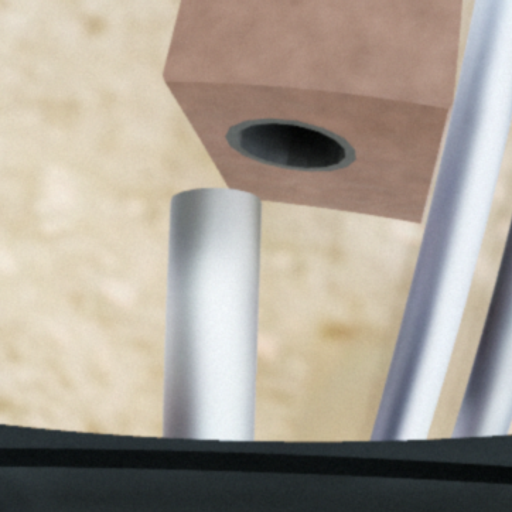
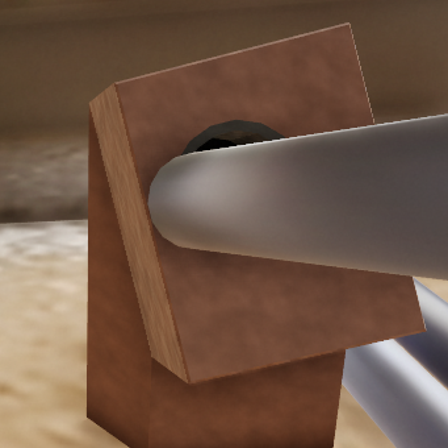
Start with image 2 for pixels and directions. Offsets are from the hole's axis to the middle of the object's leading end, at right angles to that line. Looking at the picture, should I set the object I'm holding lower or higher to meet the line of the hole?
higher
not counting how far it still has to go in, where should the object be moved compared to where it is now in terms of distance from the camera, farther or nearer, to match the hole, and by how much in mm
farther, 8.0 mm
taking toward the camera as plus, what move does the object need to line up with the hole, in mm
-8.0 mm
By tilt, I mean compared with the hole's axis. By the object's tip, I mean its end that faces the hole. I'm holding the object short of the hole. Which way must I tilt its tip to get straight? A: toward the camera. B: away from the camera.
B
